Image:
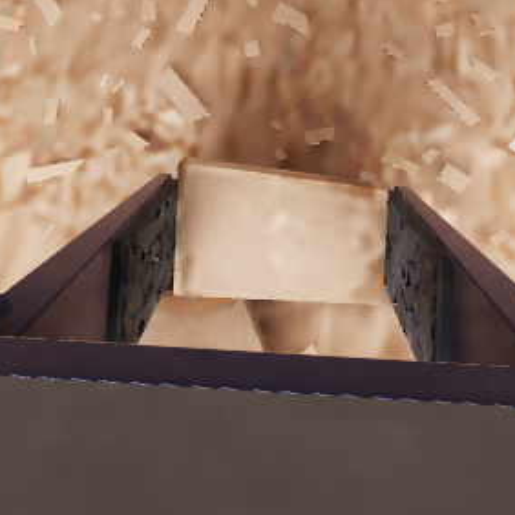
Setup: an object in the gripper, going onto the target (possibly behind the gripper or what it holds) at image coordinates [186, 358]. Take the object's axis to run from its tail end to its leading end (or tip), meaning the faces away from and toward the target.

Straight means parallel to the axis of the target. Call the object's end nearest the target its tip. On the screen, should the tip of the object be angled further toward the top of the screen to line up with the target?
No
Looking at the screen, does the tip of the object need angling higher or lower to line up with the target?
Lower
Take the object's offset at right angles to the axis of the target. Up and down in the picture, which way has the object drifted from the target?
Up
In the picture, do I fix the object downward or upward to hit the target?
Fix it downward in the picture.
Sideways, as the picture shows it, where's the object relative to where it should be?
Too far right
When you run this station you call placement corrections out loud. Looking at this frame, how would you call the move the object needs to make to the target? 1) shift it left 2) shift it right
1
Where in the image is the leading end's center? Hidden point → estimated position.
(281, 223)
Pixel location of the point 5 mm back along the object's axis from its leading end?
(280, 229)
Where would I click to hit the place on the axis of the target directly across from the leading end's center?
(182, 362)
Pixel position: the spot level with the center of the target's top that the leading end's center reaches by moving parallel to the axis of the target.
(281, 224)
